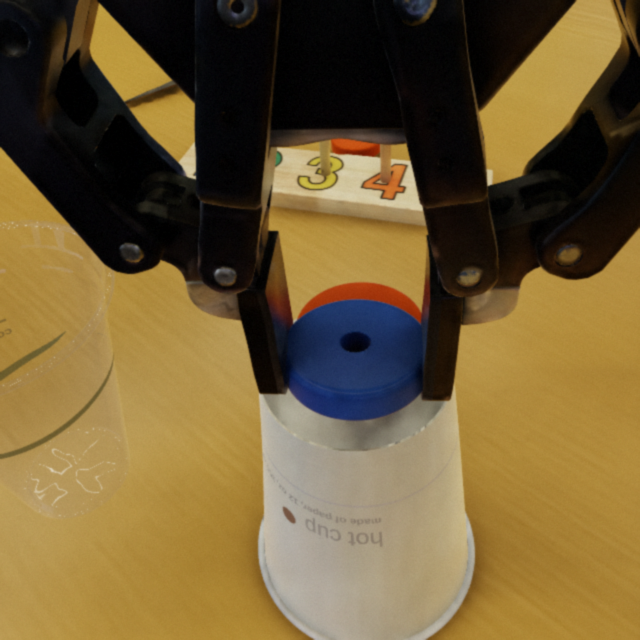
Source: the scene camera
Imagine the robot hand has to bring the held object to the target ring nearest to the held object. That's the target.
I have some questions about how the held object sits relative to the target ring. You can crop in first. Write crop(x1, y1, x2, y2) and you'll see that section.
crop(190, 210, 540, 560)
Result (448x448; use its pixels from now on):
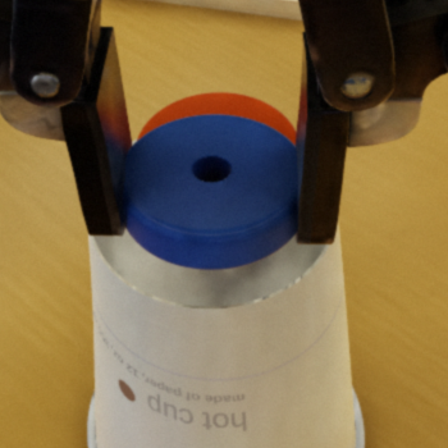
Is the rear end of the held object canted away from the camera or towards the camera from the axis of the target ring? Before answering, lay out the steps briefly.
If it were straight, the held object would be seen about 41° from end-on
It's seen about 47° from end-on
Its rear end leans 47 - 41 = 6° away from the camera, so its leading end points towards the camera
So: away
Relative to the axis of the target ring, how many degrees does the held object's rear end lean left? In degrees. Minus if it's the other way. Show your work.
Leading end at (212, 205)
10 mm back along its center line: (211, 168)
If it were straight, that would be at (211, 171)
The difference has a component of 0.8 px right
At about 5.12 px/mm, that's 0.8 / 5.12 = 0.2 mm
Its rear end leans asin(0.2 / 10) = 1° that way, so its leading end points left
So: -1
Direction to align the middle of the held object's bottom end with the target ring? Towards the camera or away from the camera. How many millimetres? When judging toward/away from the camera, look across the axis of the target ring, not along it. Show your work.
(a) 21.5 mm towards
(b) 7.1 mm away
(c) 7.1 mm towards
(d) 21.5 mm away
Leading end at (212, 205), target ring at (216, 144)
Gap along the axis ≈ 4.2 mm
Pushed straight on, it lands at (213, 218)
Its miss has a component of 73.6 px towards the camera
Scale that way ≈ 3.43 px/mm
Offset = 73.6 / 3.43 = 21.5 mm
So: d
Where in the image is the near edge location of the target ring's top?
(220, 207)
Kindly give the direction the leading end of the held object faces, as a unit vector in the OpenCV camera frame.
[0.06, 0.78, 0.63]
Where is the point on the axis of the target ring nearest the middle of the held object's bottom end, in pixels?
(216, 131)
